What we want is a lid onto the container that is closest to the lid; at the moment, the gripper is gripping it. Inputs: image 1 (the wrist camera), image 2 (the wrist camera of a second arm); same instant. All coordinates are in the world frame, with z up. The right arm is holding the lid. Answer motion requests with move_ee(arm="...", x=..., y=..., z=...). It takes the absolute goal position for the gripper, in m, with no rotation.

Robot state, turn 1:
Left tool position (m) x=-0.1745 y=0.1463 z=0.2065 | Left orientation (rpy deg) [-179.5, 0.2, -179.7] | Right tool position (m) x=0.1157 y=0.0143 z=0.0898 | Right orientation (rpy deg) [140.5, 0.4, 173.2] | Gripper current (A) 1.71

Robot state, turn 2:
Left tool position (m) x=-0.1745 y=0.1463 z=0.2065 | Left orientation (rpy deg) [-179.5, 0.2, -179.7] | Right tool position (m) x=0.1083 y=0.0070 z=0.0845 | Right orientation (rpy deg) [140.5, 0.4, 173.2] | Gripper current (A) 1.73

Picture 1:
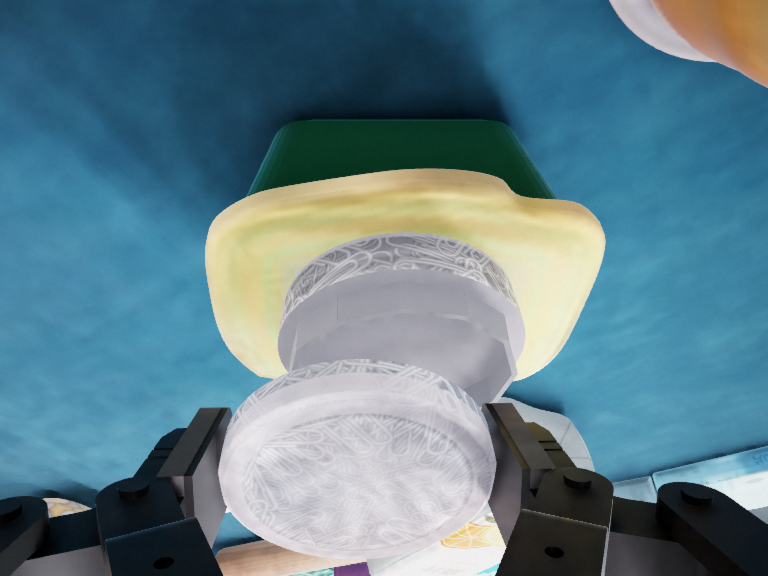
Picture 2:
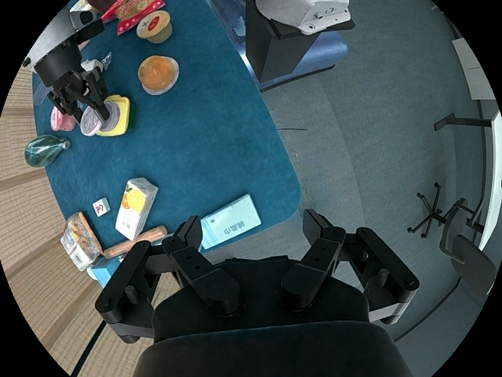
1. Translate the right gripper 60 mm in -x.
move_ee(arm="right", x=0.0483, y=0.0070, z=0.0845)
